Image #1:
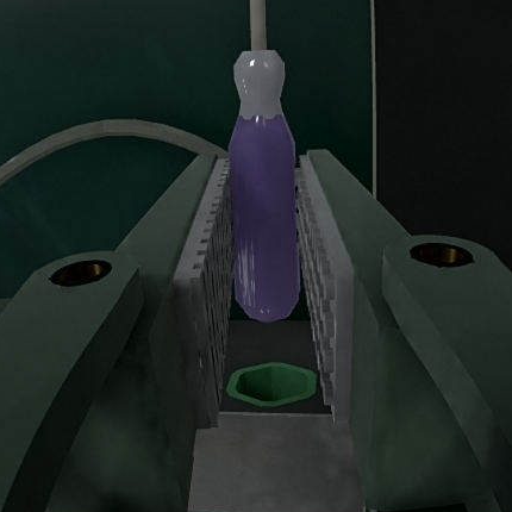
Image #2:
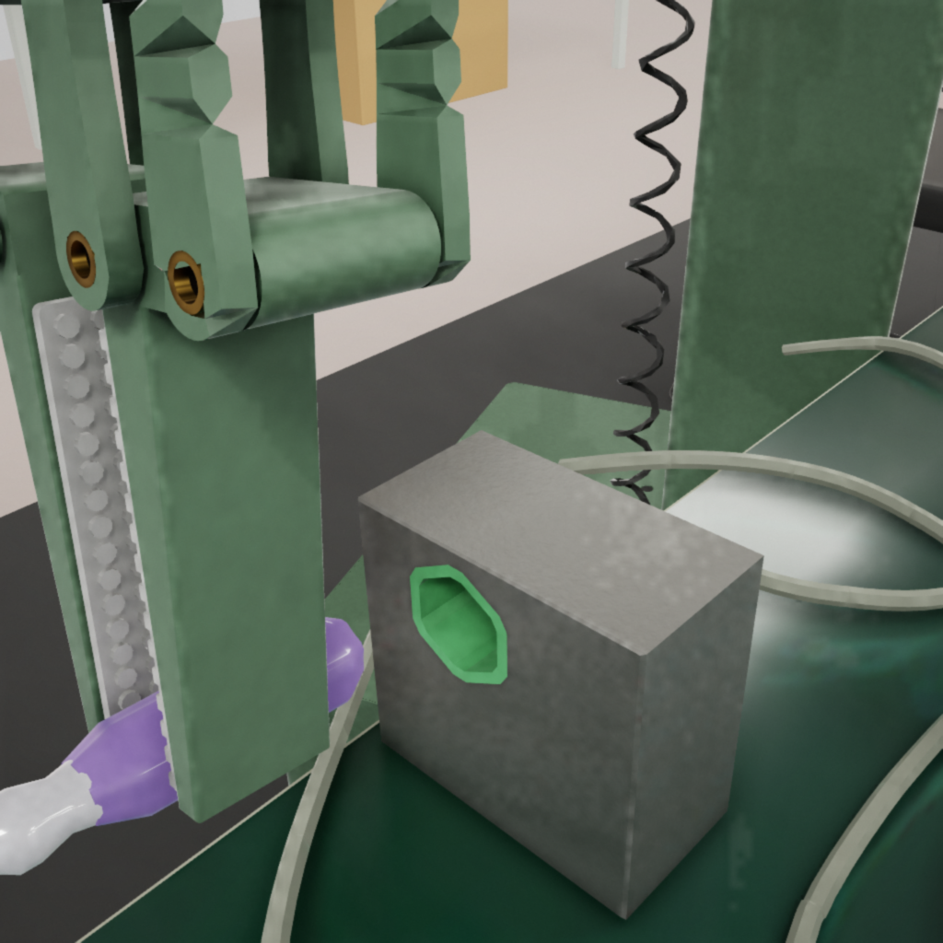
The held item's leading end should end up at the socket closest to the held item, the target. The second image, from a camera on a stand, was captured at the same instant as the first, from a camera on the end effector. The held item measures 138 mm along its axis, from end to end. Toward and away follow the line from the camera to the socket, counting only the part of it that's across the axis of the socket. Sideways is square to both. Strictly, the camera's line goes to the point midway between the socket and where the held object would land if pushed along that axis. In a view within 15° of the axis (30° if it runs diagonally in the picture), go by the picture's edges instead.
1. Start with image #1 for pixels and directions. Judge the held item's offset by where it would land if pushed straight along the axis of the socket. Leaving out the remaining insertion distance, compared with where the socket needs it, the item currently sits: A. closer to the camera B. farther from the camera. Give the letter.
A

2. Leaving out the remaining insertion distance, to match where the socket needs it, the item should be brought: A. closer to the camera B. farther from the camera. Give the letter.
B

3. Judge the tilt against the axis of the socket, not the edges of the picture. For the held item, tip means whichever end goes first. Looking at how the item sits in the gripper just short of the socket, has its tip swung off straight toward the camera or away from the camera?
Its tip has swung 5° away from the camera.

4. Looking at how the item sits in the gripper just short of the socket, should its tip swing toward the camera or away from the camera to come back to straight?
Its tip should swing 5° toward the camera.

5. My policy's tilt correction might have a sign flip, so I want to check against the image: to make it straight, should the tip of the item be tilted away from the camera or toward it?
The tip should be tilted toward the camera.
